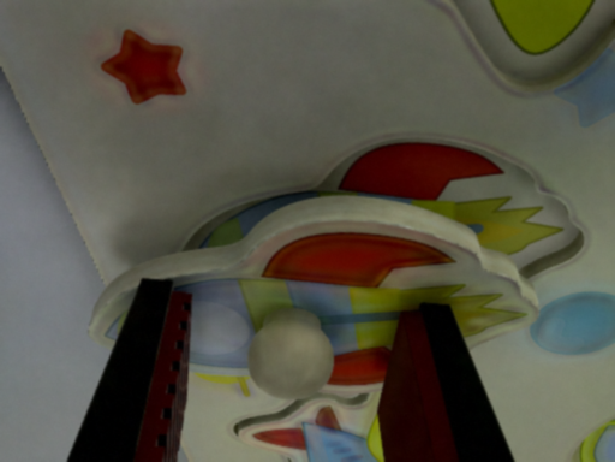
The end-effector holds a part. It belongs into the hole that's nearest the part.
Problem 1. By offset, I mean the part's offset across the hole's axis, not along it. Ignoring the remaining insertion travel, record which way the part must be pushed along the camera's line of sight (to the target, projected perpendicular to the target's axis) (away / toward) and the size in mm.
Away, 4.2 mm
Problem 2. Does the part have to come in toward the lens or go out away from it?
out
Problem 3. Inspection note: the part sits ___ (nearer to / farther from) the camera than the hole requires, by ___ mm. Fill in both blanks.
Nearer to, 4.2 mm
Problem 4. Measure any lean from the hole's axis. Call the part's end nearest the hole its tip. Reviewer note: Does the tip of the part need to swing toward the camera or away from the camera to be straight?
The tip needs to swing 6.1° away from the camera.
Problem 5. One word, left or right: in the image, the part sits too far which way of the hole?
left
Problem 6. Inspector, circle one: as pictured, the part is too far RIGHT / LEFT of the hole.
Left
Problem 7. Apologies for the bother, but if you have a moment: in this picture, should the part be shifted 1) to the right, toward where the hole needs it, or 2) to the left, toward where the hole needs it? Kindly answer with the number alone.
1
